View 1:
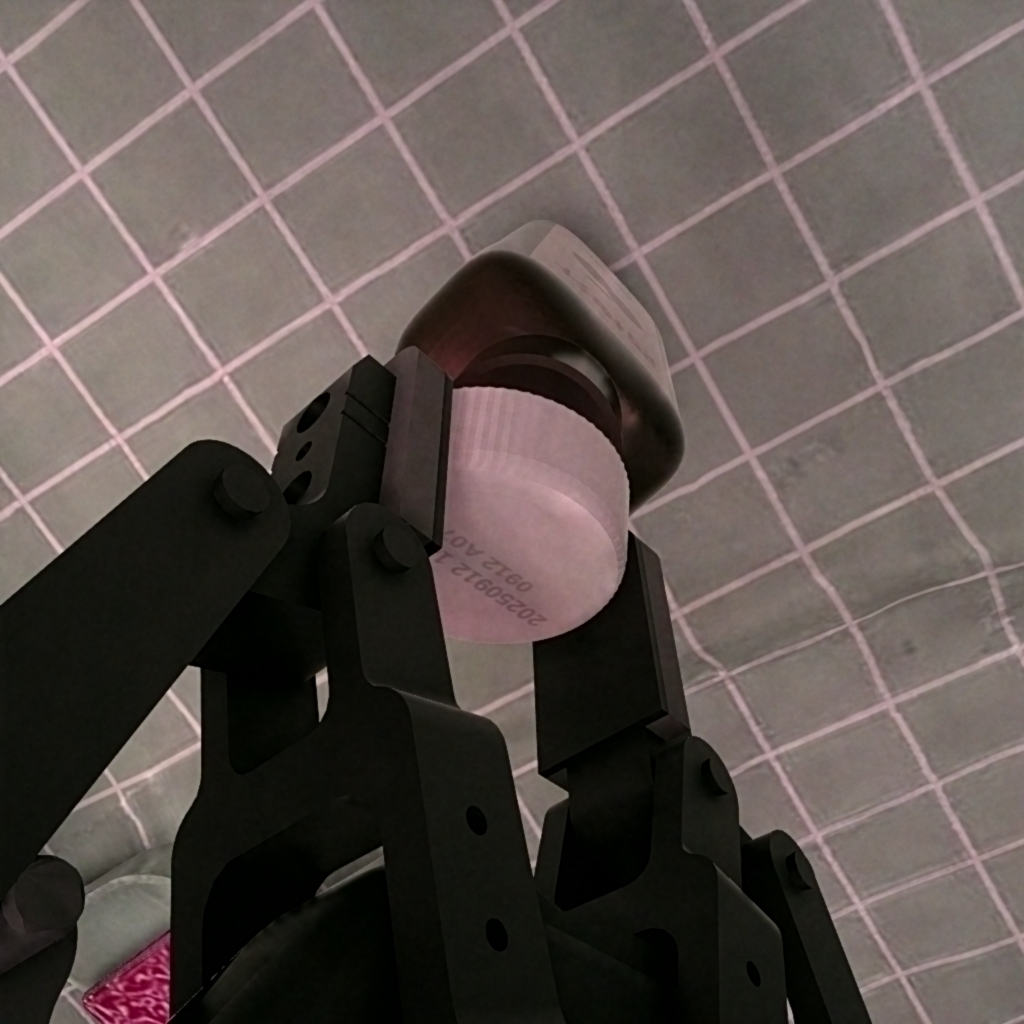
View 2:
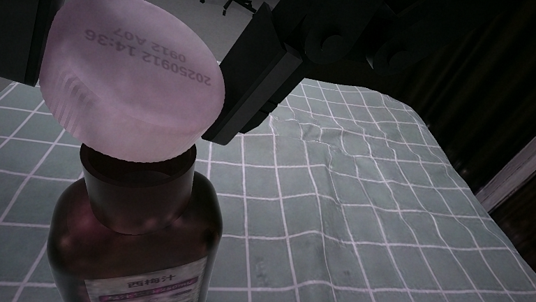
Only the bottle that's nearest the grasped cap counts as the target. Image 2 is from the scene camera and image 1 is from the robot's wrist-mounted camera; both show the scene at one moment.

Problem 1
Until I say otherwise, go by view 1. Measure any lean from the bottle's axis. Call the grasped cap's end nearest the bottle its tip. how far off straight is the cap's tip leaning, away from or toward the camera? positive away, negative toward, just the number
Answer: -26°

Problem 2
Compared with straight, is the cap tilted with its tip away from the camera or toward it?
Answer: It's tilted with its tip toward the camera.

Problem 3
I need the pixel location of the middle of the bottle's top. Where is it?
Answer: [523, 452]

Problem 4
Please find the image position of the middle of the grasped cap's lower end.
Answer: [494, 488]

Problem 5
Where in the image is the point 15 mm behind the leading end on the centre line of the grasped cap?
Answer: [483, 562]

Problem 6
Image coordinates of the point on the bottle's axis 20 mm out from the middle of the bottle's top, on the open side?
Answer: [511, 487]

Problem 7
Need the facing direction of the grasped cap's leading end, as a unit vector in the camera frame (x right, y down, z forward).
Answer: [0.09, -0.73, 0.68]

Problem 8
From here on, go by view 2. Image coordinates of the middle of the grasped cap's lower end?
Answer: [133, 94]

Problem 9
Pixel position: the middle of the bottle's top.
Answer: [142, 148]

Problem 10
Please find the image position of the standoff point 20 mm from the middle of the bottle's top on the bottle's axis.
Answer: [141, 94]

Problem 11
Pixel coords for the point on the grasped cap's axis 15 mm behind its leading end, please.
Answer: [154, 58]

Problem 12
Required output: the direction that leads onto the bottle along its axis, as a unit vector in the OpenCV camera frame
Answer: [-0.24, 0.75, 0.61]

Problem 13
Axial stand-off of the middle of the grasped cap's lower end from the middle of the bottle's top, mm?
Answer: 21.0 mm

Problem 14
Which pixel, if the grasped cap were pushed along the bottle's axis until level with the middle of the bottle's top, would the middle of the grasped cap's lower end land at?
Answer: [136, 152]

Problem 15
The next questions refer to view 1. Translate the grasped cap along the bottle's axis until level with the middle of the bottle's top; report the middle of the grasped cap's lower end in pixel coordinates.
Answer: [508, 451]
